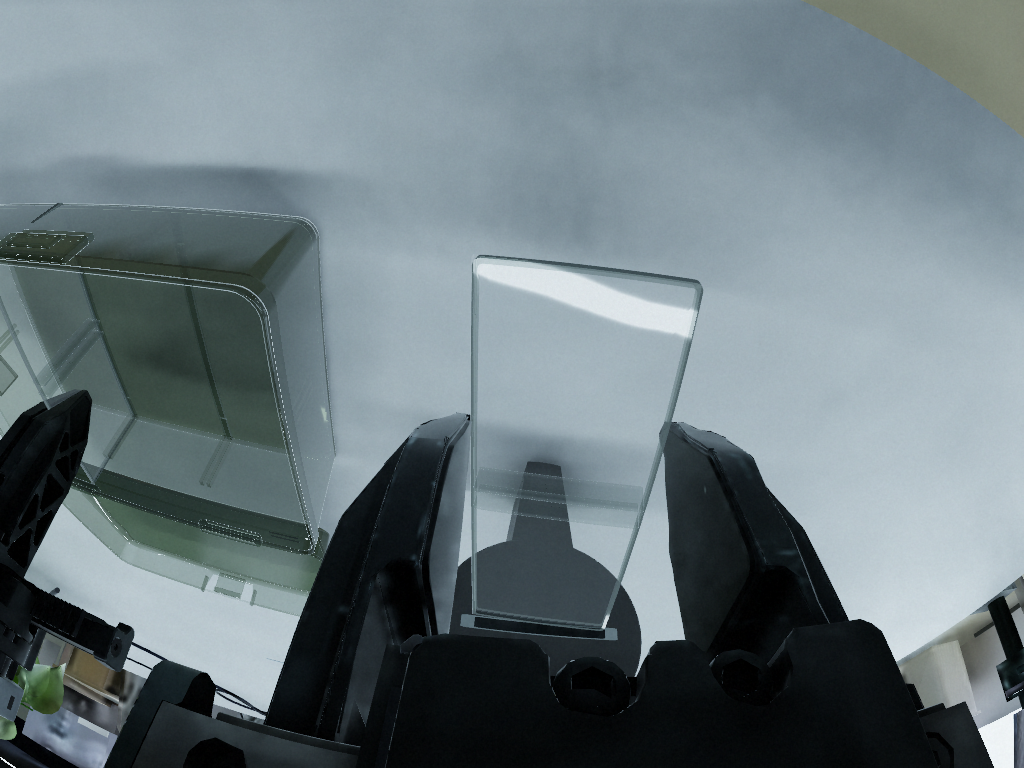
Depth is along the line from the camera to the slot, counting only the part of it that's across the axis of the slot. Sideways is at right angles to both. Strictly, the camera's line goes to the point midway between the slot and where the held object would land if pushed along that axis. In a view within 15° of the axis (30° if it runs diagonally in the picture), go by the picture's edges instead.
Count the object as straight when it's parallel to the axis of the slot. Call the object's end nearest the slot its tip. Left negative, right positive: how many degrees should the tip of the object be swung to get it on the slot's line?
-11°
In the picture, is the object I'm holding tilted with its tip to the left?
No
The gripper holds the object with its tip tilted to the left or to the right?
The tip is tilted to the right.
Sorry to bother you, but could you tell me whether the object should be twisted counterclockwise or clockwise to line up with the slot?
Counterclockwise
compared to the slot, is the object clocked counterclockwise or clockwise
clockwise
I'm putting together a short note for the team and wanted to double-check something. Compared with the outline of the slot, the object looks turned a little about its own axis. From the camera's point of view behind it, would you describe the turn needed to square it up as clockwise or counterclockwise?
Counterclockwise
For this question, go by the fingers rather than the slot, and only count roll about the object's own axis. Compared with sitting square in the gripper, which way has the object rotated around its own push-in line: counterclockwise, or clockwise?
It has rotated clockwise, by 5 degrees.
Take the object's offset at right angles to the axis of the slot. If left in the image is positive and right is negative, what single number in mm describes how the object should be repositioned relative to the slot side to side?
-2 mm
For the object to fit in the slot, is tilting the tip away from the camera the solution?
Yes
